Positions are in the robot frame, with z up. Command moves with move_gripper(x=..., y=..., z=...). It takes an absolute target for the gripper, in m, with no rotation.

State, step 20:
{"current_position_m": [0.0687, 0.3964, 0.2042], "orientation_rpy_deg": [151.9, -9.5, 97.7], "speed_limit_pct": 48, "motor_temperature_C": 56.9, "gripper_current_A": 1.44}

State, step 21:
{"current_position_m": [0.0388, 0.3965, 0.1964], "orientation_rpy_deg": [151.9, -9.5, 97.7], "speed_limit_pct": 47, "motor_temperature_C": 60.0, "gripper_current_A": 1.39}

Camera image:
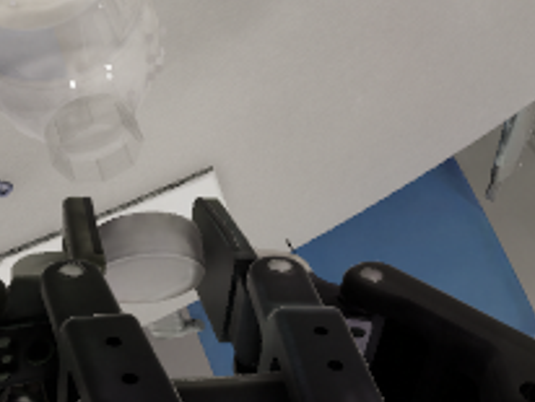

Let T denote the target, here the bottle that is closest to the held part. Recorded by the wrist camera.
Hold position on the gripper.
move_gripper(x=0.0388, y=0.3965, z=0.1964)
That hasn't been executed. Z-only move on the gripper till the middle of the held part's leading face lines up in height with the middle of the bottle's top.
move_gripper(x=0.0388, y=0.3965, z=0.1771)
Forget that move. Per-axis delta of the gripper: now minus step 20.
[-0.0299, 0.0001, -0.0078]
